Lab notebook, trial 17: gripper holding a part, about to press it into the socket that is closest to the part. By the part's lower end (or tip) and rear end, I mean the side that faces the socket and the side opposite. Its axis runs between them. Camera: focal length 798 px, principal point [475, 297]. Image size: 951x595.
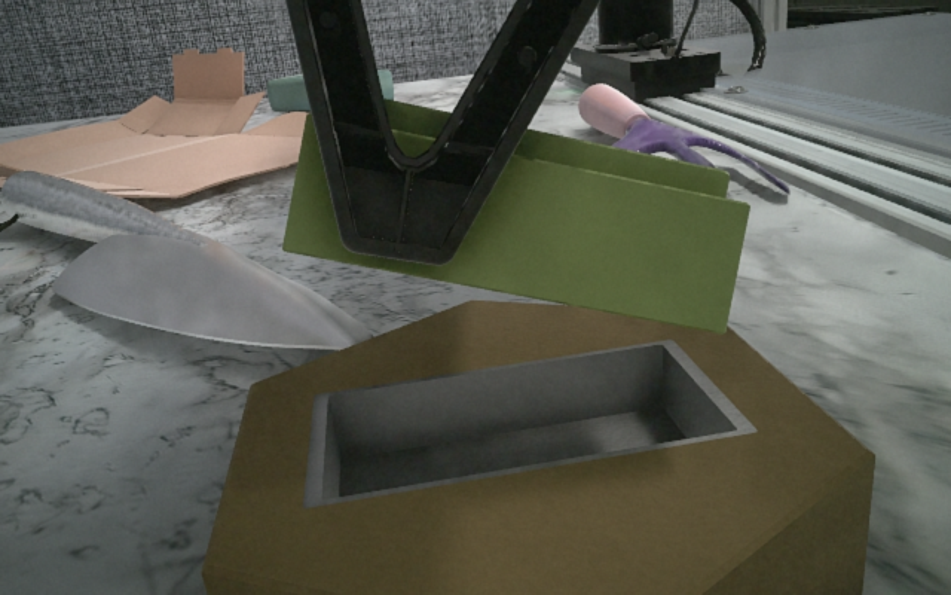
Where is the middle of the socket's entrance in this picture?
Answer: [514, 411]
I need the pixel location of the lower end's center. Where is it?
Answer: [496, 289]
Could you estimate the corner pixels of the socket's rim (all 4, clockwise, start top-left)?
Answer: [328, 395], [661, 344], [738, 430], [321, 500]
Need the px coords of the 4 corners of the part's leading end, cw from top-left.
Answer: [280, 251], [307, 253], [655, 318], [726, 334]
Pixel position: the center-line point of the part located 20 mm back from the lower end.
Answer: [520, 164]
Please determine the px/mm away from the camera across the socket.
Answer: 2.9
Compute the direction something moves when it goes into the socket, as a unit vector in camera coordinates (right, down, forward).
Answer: [0.10, 0.93, 0.36]
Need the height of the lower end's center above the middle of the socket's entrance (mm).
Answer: 23.3 mm
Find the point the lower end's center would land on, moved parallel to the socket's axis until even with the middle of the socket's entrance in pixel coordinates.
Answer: [508, 418]
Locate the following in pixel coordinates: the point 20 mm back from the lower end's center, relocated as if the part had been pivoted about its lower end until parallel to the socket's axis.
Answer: [484, 164]
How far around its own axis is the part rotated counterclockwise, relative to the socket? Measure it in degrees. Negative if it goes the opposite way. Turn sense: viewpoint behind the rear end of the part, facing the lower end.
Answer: -4
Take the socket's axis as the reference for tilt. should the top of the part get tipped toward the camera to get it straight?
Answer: yes
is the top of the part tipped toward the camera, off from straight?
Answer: no
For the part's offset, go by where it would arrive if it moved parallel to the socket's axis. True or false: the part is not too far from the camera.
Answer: True
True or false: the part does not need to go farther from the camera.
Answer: False
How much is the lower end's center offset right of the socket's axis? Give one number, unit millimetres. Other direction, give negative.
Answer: -1.1
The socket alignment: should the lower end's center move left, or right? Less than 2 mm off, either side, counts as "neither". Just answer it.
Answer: neither
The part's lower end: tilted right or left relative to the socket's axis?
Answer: left
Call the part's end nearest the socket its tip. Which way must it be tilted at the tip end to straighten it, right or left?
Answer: right
